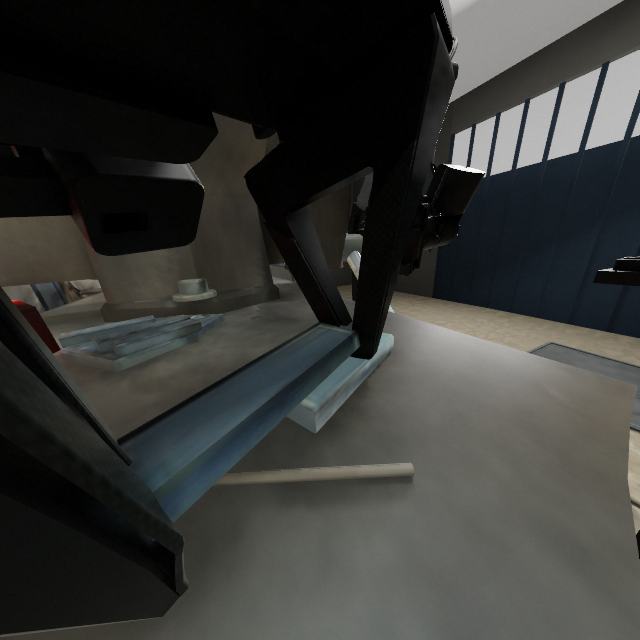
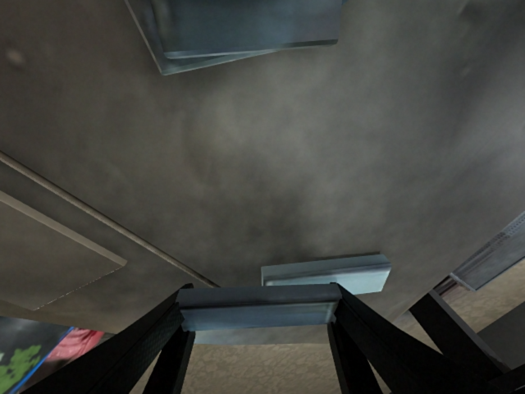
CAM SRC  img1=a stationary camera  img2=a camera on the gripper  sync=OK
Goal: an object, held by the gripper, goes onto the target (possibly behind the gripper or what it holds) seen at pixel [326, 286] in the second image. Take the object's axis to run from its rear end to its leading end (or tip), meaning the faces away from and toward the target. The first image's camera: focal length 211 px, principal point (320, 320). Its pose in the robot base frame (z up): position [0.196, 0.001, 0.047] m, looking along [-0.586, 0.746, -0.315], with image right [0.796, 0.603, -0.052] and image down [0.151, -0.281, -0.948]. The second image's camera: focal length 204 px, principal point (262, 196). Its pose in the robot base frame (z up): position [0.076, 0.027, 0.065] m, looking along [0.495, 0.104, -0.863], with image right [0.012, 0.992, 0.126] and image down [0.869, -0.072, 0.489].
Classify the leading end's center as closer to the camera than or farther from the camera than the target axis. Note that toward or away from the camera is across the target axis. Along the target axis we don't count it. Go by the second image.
Closer

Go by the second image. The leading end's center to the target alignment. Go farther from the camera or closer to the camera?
Farther

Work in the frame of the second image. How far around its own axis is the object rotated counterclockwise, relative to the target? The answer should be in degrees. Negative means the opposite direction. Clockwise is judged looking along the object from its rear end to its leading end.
-0.8

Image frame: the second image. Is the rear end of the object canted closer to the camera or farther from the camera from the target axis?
Closer

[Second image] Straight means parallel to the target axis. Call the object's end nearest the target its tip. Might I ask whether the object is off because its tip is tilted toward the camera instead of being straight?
No
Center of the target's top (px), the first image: (342, 355)
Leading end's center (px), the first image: (276, 389)
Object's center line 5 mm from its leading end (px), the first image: (273, 373)
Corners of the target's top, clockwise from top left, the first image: (264, 386), (355, 327), (394, 334), (315, 413)
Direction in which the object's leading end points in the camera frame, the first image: [0.11, 0.93, 0.36]
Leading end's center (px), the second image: (259, 300)
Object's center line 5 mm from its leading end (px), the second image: (260, 311)
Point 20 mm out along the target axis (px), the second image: (348, 333)
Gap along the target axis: 3.6 mm
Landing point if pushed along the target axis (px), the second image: (258, 292)
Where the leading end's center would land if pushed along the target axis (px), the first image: (278, 400)

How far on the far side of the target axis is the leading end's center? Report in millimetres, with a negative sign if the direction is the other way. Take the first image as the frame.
-22.7

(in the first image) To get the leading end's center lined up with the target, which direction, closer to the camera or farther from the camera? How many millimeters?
Farther, 22.7 mm

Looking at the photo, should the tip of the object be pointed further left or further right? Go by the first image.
It should be pointed further left.

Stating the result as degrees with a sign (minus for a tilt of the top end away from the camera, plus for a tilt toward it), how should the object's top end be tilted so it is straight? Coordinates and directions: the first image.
-2.9°
